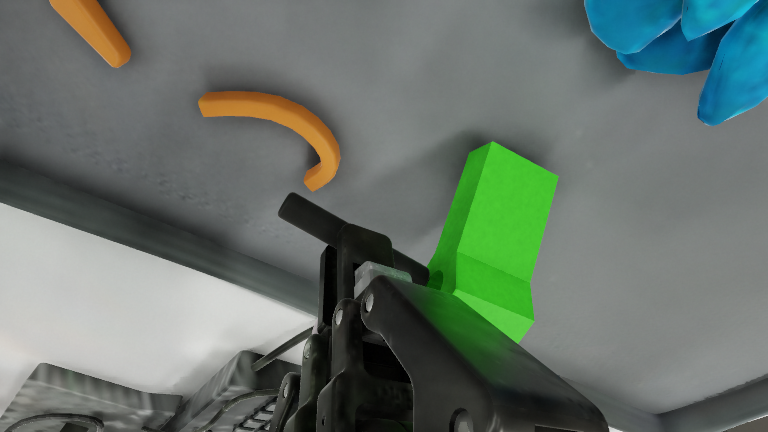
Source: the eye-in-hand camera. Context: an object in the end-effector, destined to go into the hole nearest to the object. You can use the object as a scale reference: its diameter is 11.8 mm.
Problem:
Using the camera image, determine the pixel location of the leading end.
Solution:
[423, 281]
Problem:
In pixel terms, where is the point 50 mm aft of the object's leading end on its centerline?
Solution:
[322, 224]
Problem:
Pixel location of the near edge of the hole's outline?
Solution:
[441, 288]
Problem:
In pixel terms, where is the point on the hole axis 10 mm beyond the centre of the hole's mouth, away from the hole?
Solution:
[413, 277]
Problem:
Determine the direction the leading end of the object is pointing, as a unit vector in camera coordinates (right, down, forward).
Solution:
[0.85, 0.49, 0.20]
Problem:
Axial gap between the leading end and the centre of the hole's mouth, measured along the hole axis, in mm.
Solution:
2.3 mm
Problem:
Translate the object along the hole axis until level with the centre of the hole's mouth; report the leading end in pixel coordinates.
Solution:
[428, 283]
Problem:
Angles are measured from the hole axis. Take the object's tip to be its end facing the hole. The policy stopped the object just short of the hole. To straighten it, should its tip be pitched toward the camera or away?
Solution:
Its tip should be pitched away from the camera.
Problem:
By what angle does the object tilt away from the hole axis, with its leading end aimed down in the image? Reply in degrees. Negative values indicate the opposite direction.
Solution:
7
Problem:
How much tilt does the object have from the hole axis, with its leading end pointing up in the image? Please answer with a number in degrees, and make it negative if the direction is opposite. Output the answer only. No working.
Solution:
-7
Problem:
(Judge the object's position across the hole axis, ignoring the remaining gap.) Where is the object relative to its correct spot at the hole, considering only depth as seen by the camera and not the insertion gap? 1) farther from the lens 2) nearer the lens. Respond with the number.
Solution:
1
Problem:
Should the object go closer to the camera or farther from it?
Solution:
Closer
